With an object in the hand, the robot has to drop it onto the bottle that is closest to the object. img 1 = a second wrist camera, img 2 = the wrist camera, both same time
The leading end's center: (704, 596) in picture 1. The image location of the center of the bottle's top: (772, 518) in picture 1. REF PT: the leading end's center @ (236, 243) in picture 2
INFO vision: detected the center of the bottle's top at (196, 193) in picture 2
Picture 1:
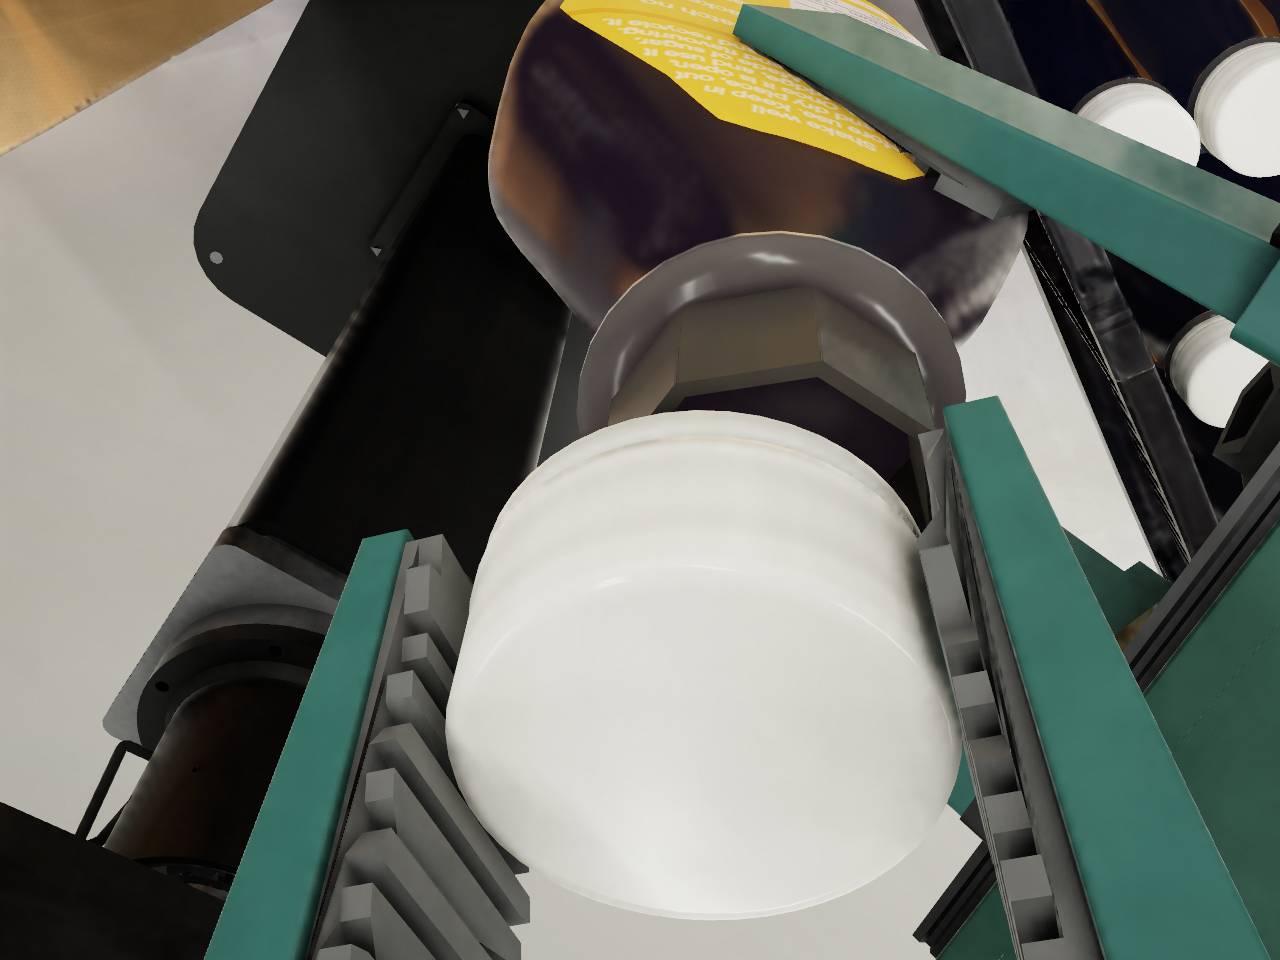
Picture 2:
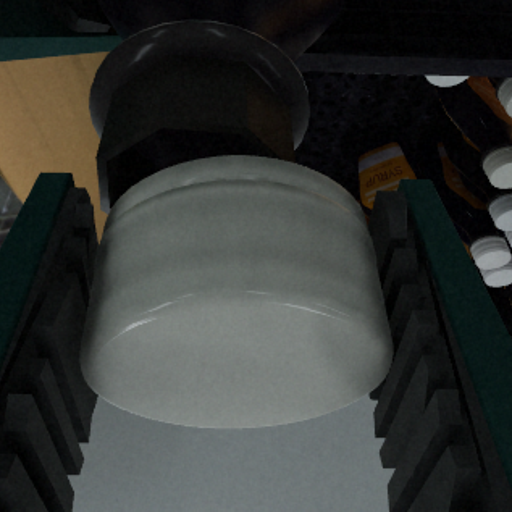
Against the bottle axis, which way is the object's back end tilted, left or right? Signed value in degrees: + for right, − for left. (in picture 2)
+1.0
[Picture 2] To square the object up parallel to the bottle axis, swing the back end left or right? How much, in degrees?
left, 1.0°
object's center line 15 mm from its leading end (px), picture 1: (700, 730)
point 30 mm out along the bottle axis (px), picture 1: (792, 778)
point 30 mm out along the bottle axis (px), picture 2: (180, 400)
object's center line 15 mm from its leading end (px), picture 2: (237, 347)
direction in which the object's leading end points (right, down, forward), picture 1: [0.06, -0.57, 0.82]
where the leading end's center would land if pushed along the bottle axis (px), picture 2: (236, 194)
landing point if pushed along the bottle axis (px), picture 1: (704, 533)
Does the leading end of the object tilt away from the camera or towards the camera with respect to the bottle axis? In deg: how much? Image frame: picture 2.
away, 0.6°
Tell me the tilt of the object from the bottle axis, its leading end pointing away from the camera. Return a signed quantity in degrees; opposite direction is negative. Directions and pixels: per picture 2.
+0.6
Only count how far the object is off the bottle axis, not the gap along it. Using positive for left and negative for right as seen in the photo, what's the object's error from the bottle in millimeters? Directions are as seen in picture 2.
-6.2 mm
